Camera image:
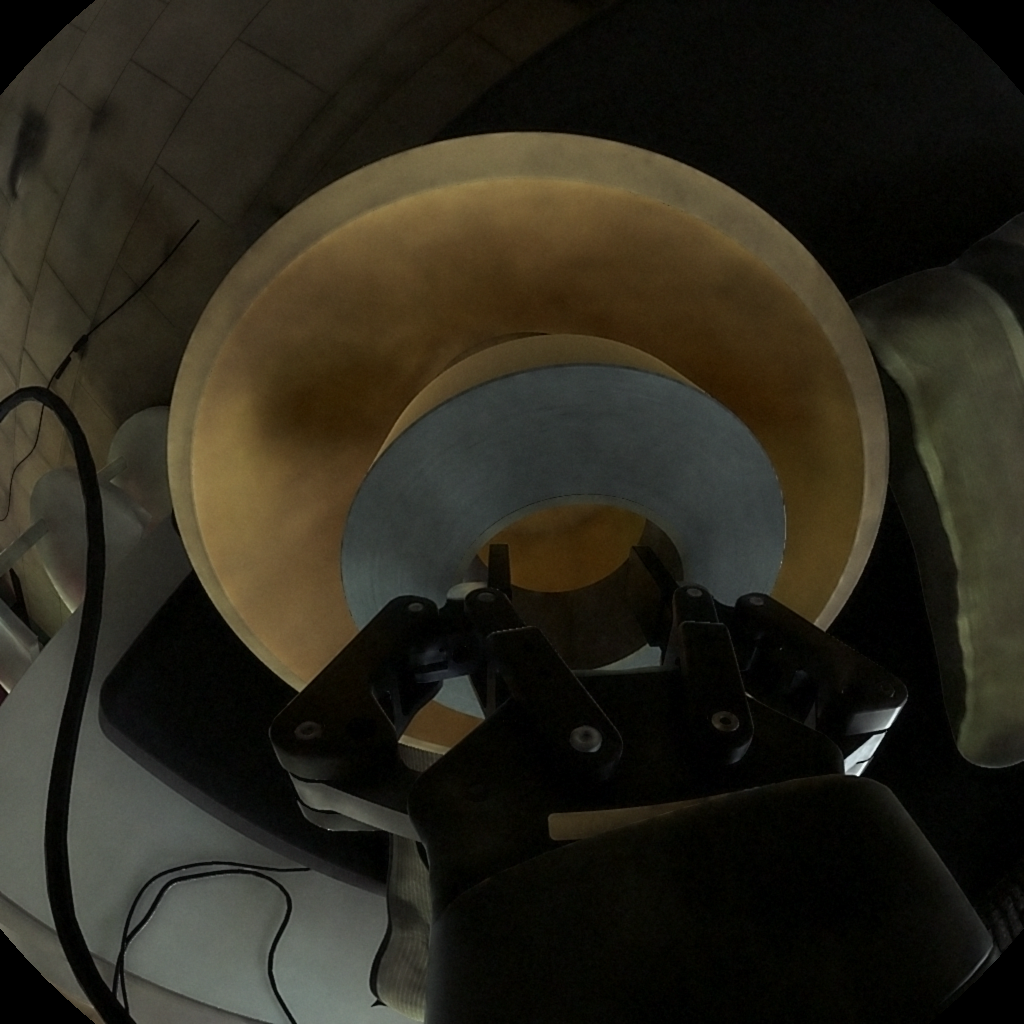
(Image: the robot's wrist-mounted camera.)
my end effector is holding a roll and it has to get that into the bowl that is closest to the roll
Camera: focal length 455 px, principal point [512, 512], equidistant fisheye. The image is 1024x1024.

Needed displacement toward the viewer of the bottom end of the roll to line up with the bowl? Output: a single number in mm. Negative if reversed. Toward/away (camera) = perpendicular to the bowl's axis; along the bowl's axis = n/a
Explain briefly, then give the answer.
Leading end at [559, 523], bowl at [531, 535]
Gap along the axis ≈ 13.4 mm
Pushed straight in, it lands at [558, 507]
Its miss has a component of 28.7 px toward the viewer
Scale that way ≈ 1.85 px/mm
Offset = 28.7 / 1.85 = 15.5 mm
Final answer: -15.5
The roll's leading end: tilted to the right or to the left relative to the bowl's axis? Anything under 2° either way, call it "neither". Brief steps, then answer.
Leading end at [559, 523]
30 mm back along its center line: [568, 568]
If it were straight, that would be at [559, 569]
The difference has a component of 8.4 px to the right
At about 2.74 px/mm, that's 8.4 / 2.74 = 3.1 mm
Its tail end leans asin(3.1 / 30) = 6° that way, so its leading end points to the left
Final answer: left
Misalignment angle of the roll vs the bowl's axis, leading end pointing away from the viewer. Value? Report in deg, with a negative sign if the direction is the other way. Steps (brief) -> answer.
If it were straight, the roll would be seen about 33° from end-on
It's seen about 33° from end-on
Its tail end leans 33 - 33 = 0°
Final answer: 0
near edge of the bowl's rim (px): [531, 233]
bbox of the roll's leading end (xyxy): [373, 335, 731, 649]
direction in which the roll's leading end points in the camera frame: [-0.03, -0.52, 0.86]
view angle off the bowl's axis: 35°
